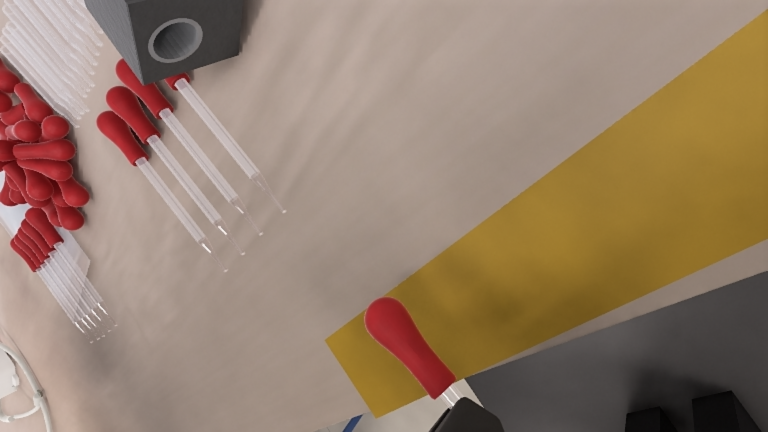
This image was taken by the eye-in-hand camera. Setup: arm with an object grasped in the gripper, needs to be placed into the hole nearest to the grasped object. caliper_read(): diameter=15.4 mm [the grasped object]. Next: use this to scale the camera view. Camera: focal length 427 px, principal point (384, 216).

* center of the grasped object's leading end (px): (372, 302)
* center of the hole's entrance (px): (176, 41)
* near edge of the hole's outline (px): (165, 27)
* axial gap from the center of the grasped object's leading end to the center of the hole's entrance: 125.9 mm
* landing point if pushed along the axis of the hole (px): (177, 42)
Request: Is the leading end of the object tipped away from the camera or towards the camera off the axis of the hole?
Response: away
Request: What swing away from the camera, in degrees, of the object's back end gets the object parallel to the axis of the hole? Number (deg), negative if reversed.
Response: 13
